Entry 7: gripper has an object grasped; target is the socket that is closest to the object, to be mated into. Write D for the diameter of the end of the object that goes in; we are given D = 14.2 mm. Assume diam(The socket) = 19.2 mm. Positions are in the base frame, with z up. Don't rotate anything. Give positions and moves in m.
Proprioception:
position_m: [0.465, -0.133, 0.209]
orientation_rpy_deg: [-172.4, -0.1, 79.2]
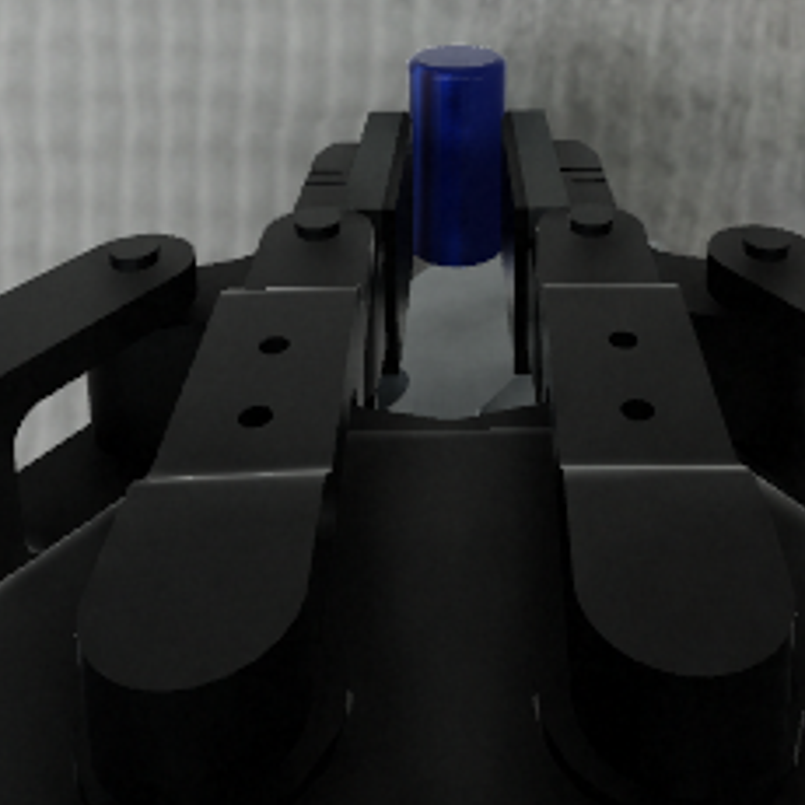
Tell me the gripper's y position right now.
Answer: -0.133
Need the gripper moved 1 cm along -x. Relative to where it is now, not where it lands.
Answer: [-0.010, 0.000, 0.000]
